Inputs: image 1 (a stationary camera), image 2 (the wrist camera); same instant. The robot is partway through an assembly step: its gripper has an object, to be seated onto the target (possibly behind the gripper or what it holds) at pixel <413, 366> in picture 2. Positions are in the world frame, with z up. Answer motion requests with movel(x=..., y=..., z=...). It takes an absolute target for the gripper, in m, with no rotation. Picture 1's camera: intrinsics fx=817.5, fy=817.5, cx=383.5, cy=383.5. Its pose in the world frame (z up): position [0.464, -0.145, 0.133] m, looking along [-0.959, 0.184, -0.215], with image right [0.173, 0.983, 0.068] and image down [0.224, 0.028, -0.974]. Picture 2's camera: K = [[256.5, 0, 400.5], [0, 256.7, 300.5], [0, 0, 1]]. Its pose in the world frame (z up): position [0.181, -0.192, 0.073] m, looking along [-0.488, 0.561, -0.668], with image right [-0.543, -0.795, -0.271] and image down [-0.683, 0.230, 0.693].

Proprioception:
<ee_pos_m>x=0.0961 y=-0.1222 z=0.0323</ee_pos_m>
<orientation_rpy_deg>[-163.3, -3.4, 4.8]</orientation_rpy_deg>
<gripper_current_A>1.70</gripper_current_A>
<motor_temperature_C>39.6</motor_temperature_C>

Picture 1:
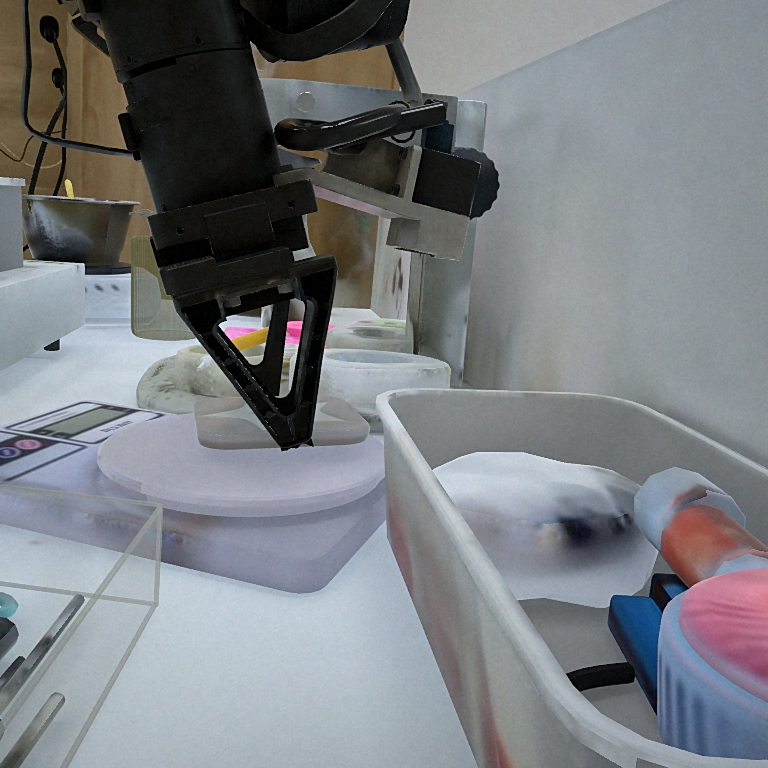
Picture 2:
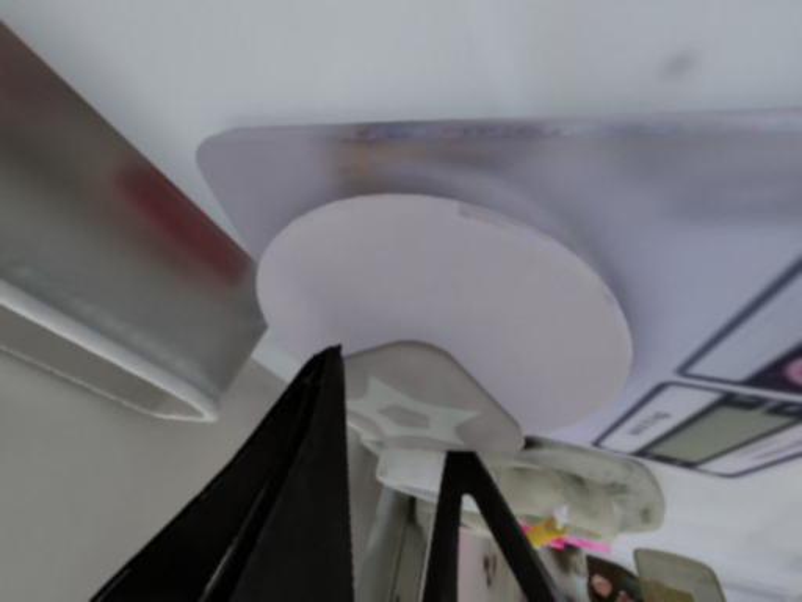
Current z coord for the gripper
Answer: 0.0323 m
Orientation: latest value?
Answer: [-163.3, -3.4, 4.8]
